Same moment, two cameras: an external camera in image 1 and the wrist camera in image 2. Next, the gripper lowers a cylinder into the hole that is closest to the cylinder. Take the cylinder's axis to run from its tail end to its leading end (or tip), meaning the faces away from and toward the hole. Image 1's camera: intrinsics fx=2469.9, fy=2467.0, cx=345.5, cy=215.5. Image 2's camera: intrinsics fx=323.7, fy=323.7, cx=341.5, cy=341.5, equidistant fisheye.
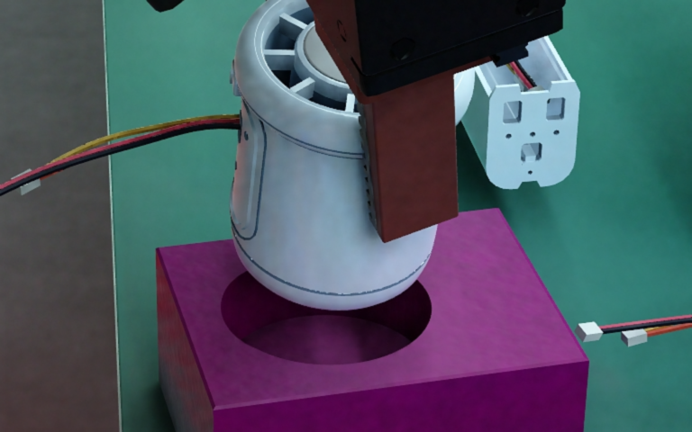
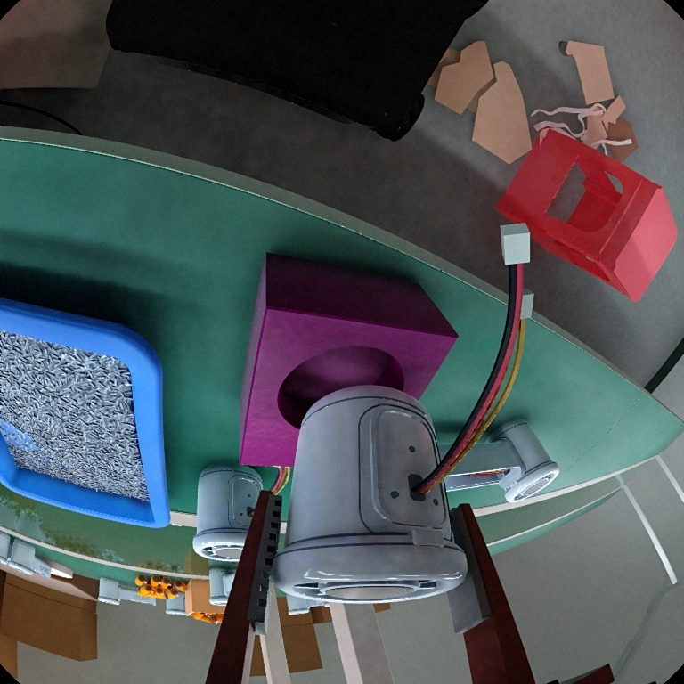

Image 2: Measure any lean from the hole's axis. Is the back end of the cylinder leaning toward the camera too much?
Yes
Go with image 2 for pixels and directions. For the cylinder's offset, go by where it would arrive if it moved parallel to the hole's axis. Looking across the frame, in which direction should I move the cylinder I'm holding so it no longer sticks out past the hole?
To the left.
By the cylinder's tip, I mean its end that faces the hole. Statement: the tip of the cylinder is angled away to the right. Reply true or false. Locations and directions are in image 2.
true
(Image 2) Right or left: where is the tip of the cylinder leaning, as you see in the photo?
right
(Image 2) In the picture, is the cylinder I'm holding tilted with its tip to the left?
No
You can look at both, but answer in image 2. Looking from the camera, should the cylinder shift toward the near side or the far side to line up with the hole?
Near side
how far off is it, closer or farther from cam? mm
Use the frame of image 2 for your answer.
farther, 6.4 mm
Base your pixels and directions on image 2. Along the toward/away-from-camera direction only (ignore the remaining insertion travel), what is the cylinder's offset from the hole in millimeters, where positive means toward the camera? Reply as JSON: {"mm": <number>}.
{"mm": -6.4}
